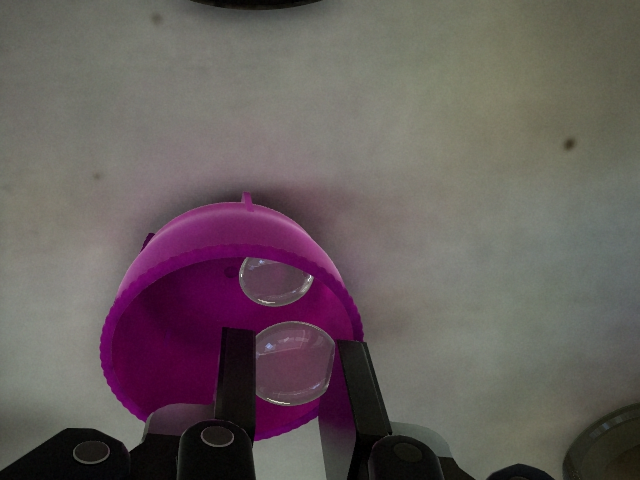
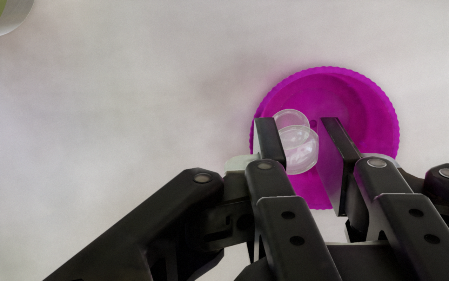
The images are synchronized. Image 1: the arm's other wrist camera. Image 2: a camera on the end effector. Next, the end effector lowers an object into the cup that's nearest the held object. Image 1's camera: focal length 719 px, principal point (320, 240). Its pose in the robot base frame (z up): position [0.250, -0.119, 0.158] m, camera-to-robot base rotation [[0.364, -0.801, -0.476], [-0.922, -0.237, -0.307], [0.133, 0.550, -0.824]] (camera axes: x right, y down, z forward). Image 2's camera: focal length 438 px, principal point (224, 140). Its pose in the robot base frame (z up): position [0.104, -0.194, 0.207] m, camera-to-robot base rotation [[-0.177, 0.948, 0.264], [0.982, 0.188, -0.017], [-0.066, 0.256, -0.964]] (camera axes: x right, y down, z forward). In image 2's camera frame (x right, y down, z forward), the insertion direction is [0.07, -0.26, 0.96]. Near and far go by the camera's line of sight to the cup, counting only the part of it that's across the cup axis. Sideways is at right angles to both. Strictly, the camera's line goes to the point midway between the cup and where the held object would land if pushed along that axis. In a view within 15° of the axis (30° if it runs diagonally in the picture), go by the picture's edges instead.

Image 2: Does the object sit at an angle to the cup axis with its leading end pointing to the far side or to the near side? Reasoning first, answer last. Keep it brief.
Leading end at (293, 147)
10 mm back along its center line: (297, 159)
If it were straight, that would be at (295, 154)
The difference has a component of 5.1 px to the far side
At about 2.54 px/mm, that's 5.1 / 2.54 = 2.0 mm
Its back end leans asin(2.0 / 10) = 12° that way, so its leading end points to the near side
Final answer: Near side
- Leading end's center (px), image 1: (290, 358)
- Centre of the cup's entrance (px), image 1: (235, 356)
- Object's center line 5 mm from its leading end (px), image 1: (291, 370)
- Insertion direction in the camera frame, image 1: [-0.13, -0.55, 0.82]
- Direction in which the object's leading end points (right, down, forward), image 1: [-0.09, -0.38, 0.92]
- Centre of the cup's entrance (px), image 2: (323, 141)
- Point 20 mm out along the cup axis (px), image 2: (332, 156)
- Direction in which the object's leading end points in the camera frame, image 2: [-0.02, -0.43, 0.90]
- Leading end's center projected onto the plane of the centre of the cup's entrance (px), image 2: (292, 146)
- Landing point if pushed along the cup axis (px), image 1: (289, 352)
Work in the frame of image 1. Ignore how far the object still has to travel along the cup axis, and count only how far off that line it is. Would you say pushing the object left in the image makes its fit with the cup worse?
No
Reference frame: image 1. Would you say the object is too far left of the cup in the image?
No
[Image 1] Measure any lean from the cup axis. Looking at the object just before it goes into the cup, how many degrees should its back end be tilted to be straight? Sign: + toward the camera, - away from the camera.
-11°
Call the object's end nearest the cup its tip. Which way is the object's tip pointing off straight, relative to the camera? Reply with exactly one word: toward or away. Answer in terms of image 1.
away
